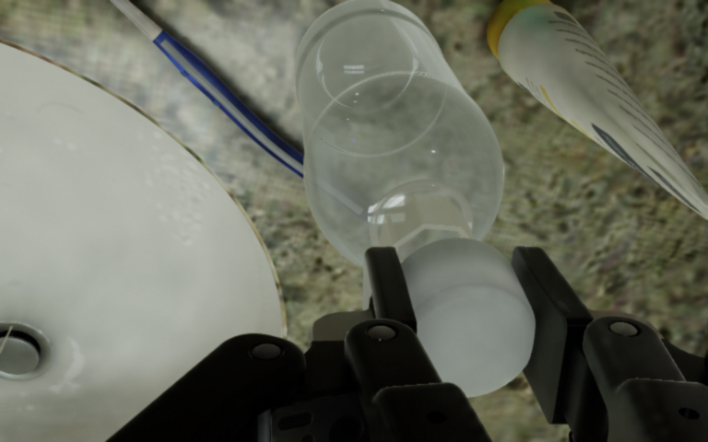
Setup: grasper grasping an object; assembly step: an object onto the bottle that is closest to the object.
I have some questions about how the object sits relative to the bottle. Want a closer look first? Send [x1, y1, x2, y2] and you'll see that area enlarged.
[260, 160, 540, 440]
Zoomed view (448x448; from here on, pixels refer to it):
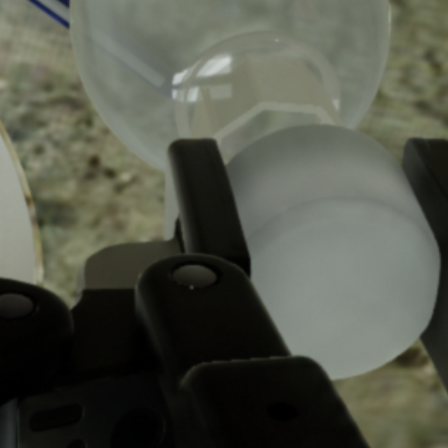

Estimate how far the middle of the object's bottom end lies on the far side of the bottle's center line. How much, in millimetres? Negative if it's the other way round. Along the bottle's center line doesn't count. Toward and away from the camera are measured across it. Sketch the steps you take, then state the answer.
Leading end at (307, 216), bottle at (277, 165)
Gap along the axis ≈ 20.6 mm
Pushed straight on, it lands at (280, 139)
Its miss has a component of 24.2 px nearer to the camera
Scale that way ≈ 5.43 px/mm
Offset = 24.2 / 5.43 = 4.5 mm
Final answer: -4.5

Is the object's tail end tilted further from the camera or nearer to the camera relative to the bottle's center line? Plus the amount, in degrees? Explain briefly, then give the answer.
Leading end at (307, 216)
10 mm back along its center line: (321, 256)
If it were straight, that would be at (322, 260)
The difference has a component of 4.1 px nearer to the camera
At about 6.04 px/mm, that's 4.1 / 6.04 = 0.7 mm
Its tail end leans asin(0.7 / 10) = 4° that way, so its leading end points further from the camera
Final answer: 4° nearer
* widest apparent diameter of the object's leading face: 211 px
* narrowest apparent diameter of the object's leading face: 177 px
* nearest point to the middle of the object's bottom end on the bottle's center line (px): (303, 244)
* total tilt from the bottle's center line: 4°
